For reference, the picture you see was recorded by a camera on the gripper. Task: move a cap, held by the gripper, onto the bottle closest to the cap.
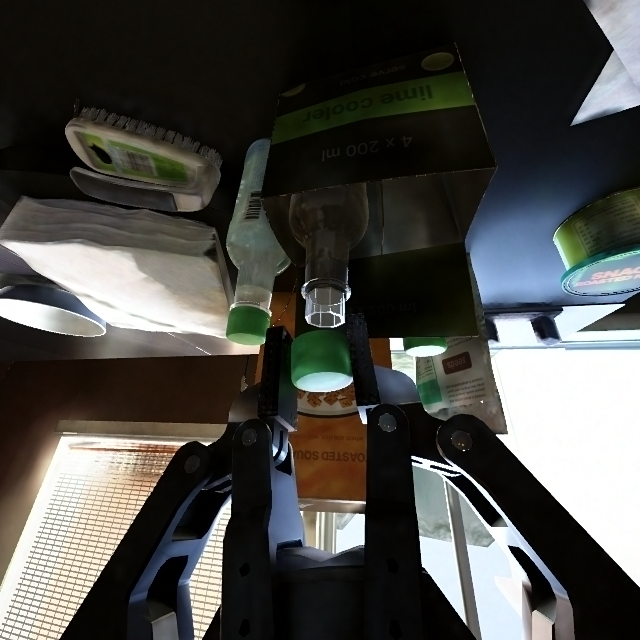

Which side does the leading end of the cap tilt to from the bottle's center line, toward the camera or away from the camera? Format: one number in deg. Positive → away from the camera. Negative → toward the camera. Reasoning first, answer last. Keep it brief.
Leading end at (320, 345)
10 mm back along its center line: (322, 366)
If it were straight, that would be at (320, 367)
The difference has a component of 1.0 px toward the camera
At about 0.6 px/mm, that's 1.0 / 0.6 = 1.7 mm
Its back end leans asin(1.7 / 10) = 10° that way, so its leading end points away from the camera
Answer: 10
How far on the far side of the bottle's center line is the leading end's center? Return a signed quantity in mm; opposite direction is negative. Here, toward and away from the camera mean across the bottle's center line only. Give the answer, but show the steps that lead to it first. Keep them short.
Leading end at (320, 345), bottle at (324, 320)
Gap along the axis ≈ 18.1 mm
Pushed straight on, it lands at (322, 308)
Its miss has a component of 11.5 px toward the camera
Scale that way ≈ 0.89 px/mm
Offset = 11.5 / 0.89 = 12.9 mm
Answer: -12.9
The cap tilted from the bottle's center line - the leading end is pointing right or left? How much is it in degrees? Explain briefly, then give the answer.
Leading end at (320, 345)
10 mm back along its center line: (322, 366)
If it were straight, that would be at (320, 367)
The difference has a component of 2.2 px right
At about 2.39 px/mm, that's 2.2 / 2.39 = 0.9 mm
Its back end leans asin(0.9 / 10) = 5° that way, so its leading end points left
Answer: Left, 5°
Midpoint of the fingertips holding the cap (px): (319, 332)
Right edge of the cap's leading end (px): (350, 344)
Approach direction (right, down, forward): [0.04, -0.91, 0.42]
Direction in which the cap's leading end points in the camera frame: [-0.05, -0.83, 0.56]
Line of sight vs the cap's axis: 61°
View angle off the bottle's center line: 65°
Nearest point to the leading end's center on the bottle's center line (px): (323, 354)
